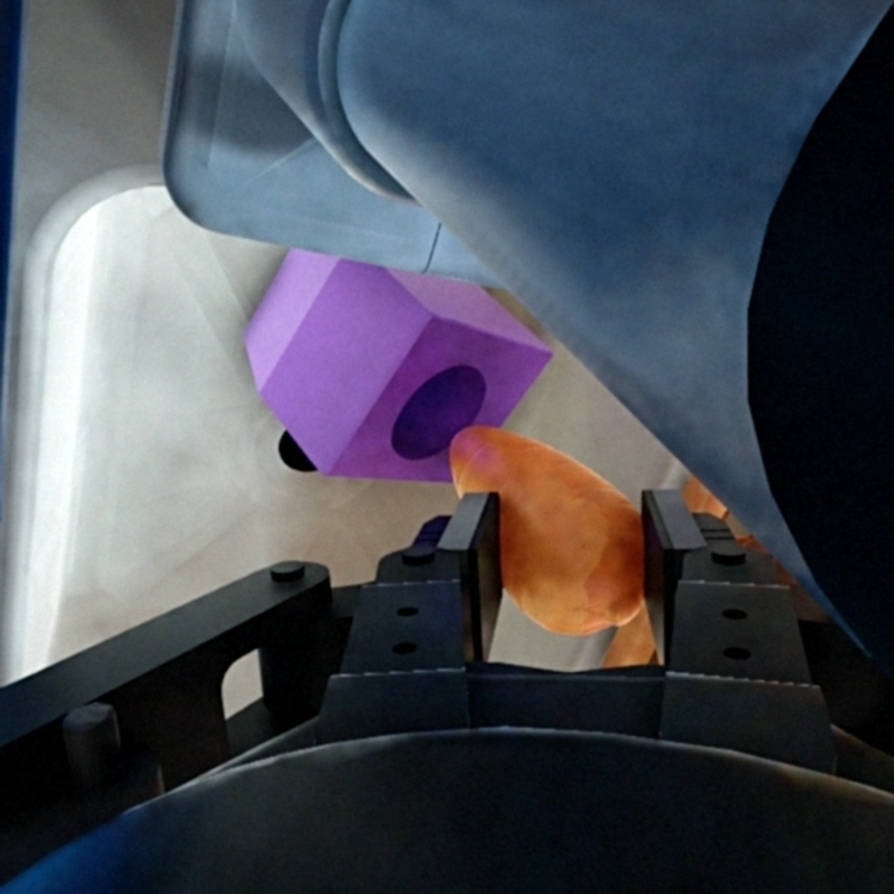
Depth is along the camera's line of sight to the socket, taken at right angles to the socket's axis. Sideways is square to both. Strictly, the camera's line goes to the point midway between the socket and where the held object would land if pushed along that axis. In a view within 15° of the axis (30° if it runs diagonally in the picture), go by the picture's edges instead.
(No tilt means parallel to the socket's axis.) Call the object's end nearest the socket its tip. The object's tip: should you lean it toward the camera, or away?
toward
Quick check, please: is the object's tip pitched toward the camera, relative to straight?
No
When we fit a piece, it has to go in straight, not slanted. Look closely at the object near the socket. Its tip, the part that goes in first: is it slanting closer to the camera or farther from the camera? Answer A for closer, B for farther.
B
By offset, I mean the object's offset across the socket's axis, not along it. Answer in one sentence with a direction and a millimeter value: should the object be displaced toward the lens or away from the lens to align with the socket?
It should be displaced 11.2 mm toward the lens.
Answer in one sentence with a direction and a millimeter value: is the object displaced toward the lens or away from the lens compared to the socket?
It is displaced 11.2 mm away from the lens.
